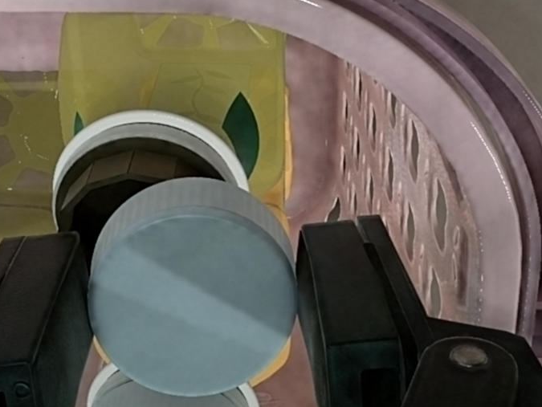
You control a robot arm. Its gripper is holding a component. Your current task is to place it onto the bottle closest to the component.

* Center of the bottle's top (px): [139, 244]
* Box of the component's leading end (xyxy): [92, 177, 293, 360]
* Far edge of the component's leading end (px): [175, 359]
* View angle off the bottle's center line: 39°
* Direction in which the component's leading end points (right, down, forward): [-0.04, -0.23, 0.97]
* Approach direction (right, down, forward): [0.06, -0.41, 0.91]
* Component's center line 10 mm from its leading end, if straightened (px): [187, 307]
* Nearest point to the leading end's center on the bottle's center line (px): [135, 258]
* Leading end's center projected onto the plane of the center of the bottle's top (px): [196, 257]
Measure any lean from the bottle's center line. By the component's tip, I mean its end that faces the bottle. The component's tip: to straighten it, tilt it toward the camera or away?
Toward, by 12°.
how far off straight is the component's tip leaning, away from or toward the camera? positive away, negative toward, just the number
+12°
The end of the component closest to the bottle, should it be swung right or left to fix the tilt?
It should be swung right.
